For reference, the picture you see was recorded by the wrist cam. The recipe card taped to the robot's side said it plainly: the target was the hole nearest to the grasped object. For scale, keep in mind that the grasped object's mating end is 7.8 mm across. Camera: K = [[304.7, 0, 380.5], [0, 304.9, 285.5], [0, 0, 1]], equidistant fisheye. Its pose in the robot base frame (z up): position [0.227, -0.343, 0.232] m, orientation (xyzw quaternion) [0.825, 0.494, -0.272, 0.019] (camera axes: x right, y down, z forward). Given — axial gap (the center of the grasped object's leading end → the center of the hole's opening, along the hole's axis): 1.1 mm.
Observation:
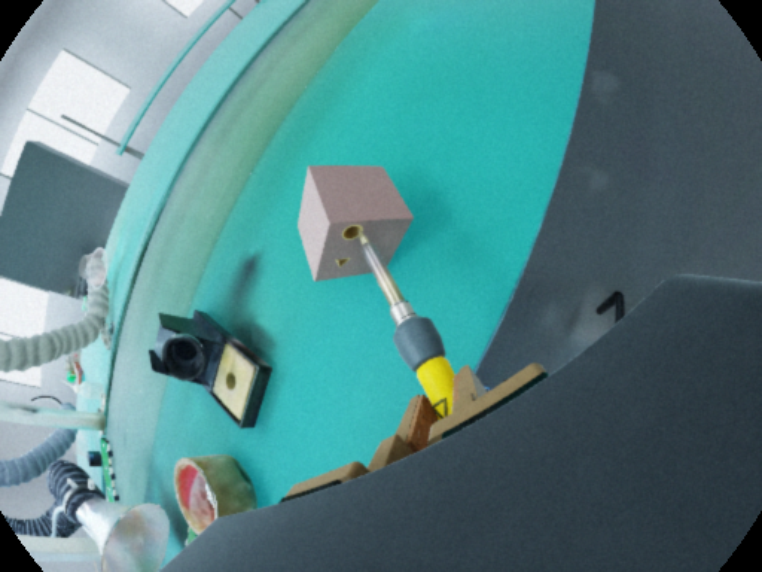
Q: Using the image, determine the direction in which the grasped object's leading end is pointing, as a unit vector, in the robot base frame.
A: [-0.99, -0.09, -0.10]
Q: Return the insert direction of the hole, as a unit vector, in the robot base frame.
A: [-1.00, 0.00, 0.00]
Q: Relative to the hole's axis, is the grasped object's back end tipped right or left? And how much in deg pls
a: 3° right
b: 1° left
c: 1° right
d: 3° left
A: a
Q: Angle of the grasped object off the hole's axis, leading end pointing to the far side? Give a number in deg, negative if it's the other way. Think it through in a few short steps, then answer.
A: Leading end at x=358, y=229
50 mm back along its center line: x=393, y=296
If it were straight, that would be at x=391, y=303
The difference has a component of 5.0 px to the near side
At about 0.78 px/mm, that's 5.0 / 0.78 = 6.4 mm
Its back end leans asin(6.4 / 50) = 7° that way, so its leading end points to the far side
Answer: +7
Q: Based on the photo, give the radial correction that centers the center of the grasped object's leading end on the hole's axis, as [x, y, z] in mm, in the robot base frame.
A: [0.0, -4.1, -0.4]
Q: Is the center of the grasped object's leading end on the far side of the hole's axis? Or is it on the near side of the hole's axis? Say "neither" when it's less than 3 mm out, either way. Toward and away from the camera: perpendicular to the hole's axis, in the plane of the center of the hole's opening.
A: neither
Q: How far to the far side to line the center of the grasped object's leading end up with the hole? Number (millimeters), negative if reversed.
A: +1.7
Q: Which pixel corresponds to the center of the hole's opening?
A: x=352, y=232
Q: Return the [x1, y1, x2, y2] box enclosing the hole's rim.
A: [343, 225, 361, 238]
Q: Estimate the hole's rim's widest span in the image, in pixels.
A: 19 px
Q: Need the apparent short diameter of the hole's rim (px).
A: 11 px
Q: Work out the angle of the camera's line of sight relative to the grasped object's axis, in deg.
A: 46°
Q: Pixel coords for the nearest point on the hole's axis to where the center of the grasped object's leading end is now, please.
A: x=353, y=233
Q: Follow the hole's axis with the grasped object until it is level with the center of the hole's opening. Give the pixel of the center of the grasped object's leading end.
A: x=357, y=228
